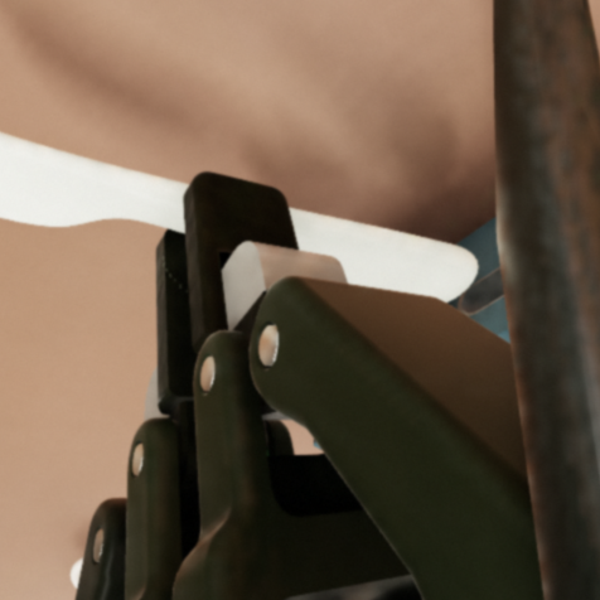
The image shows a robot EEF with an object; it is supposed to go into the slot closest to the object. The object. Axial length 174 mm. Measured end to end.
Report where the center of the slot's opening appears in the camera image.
(496, 284)
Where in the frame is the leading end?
(464, 285)
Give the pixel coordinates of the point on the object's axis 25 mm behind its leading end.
(395, 266)
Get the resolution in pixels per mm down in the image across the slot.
3.5
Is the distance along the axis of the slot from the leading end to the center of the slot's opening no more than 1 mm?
no
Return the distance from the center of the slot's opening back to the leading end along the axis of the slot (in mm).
8
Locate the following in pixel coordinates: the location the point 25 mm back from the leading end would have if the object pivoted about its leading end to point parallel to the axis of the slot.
(402, 238)
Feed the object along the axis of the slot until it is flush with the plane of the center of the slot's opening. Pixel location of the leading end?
(483, 299)
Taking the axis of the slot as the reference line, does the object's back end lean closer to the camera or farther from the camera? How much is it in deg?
8° closer
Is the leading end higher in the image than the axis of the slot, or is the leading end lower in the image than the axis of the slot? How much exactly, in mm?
5 mm lower
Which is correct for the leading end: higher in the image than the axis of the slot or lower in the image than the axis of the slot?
lower
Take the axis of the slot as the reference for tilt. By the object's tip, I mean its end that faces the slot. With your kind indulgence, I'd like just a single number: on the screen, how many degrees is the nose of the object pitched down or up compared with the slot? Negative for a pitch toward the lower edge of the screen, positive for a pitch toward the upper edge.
+16°
